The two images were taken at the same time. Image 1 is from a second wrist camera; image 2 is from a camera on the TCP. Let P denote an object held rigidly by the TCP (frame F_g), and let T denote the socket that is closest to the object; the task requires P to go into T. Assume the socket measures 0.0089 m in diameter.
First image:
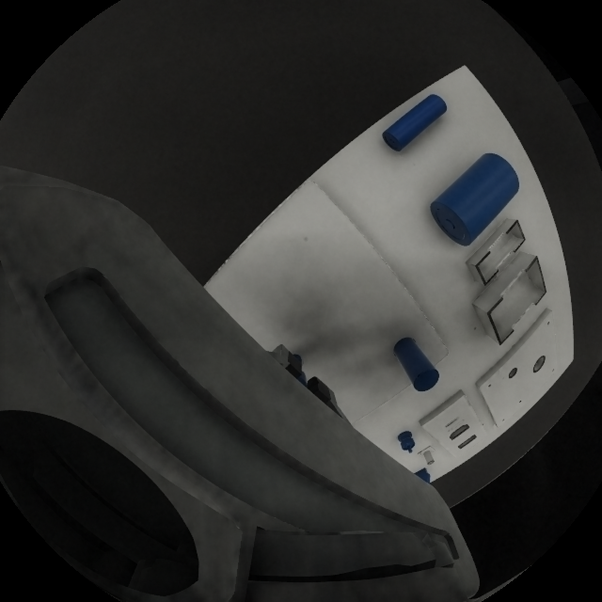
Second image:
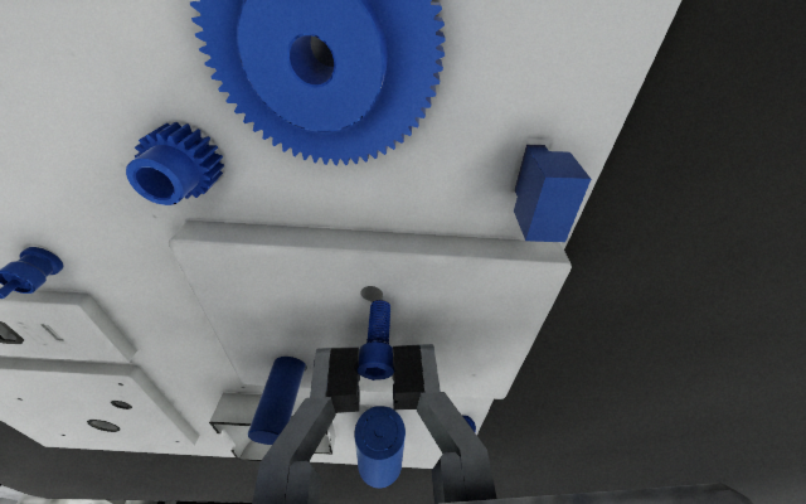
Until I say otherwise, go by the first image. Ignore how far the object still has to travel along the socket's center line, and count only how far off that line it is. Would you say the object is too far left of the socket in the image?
Yes
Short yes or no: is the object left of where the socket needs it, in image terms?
Yes
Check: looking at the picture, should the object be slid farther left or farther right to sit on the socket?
Farther right
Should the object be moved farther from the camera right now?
Yes
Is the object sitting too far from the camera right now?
No
